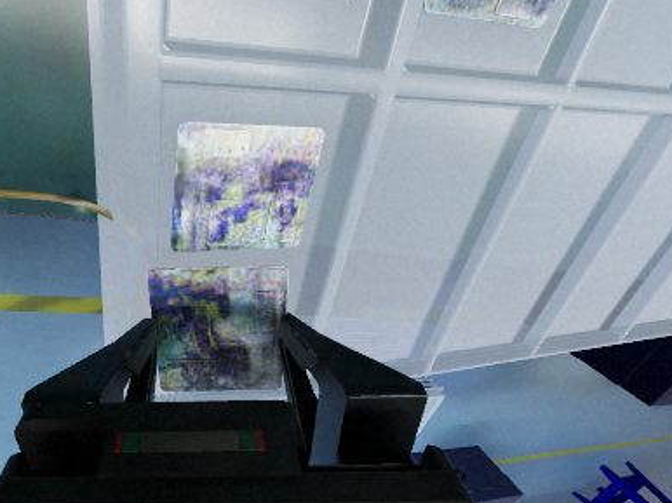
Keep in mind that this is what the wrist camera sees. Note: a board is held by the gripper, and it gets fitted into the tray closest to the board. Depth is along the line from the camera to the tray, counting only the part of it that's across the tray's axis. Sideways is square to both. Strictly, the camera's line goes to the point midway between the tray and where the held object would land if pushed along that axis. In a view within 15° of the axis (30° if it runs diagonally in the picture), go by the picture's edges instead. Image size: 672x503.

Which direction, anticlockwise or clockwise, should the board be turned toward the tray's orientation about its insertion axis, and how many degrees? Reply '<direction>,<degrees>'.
clockwise,7
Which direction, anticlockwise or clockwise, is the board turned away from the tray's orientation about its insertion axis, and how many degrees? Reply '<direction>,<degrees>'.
anticlockwise,7
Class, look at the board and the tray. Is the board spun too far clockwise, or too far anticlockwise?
anticlockwise
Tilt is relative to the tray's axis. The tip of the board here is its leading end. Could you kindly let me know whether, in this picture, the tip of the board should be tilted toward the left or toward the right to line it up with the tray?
The tip should be tilted toward the left.
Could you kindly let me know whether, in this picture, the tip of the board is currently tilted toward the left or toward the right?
The tip is tilted toward the right.
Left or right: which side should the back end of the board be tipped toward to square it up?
Right
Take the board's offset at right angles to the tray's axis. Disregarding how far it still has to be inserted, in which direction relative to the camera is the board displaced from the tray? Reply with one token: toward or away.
away
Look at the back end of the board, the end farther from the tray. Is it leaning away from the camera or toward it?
Toward it
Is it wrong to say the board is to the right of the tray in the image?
Yes
